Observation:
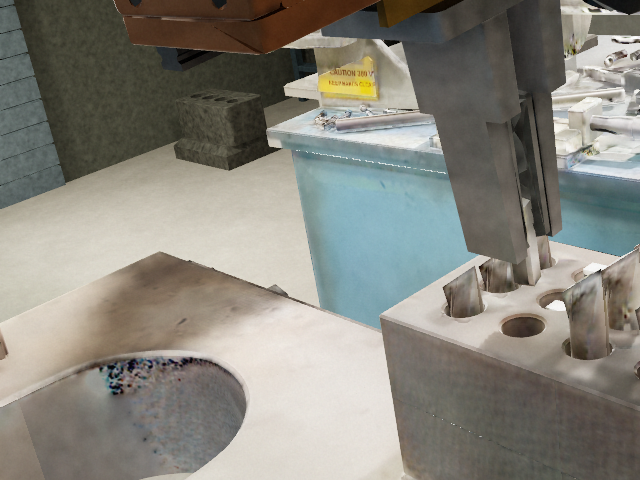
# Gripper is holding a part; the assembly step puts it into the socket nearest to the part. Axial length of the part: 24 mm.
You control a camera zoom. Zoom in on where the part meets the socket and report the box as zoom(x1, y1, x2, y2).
zoom(470, 260, 600, 390)
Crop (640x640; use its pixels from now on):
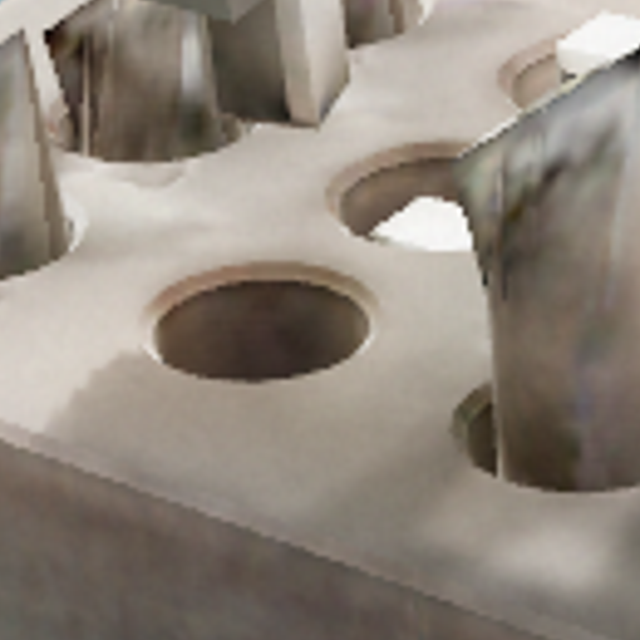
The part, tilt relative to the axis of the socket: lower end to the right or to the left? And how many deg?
right, 2°
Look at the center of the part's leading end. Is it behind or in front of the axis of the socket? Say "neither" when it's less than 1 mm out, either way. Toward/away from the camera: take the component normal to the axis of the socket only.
behind
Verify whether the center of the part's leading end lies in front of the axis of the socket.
no
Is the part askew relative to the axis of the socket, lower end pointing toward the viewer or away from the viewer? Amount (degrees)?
away, 6°
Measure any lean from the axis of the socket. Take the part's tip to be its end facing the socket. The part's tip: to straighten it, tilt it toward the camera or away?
Toward, by 6°.
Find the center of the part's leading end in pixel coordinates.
[277, 104]
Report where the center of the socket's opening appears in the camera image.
[259, 321]
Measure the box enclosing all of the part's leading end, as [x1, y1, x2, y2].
[204, 68, 350, 140]
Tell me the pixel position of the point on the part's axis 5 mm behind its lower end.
[267, 25]
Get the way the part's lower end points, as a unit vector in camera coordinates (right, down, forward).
[0.21, 0.86, 0.46]
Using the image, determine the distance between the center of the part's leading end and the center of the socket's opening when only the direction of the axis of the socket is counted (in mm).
12.1 mm
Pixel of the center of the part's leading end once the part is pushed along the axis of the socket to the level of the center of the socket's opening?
[294, 301]
